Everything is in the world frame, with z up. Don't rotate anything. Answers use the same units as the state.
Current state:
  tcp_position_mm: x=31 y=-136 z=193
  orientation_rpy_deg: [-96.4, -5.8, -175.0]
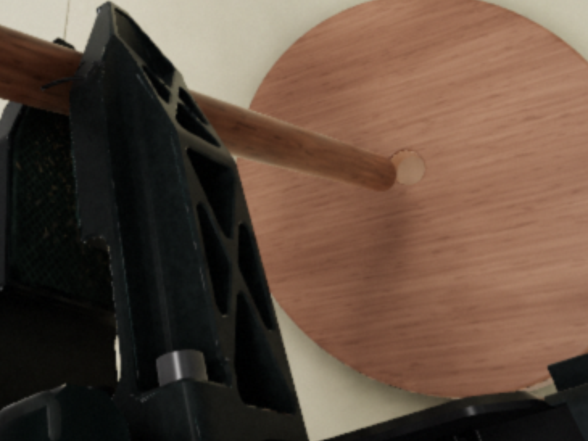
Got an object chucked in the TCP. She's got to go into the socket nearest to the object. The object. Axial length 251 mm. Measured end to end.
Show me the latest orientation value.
[-96.4, -5.8, -175.0]
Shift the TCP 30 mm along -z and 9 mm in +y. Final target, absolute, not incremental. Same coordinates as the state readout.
x=31 y=-127 z=163
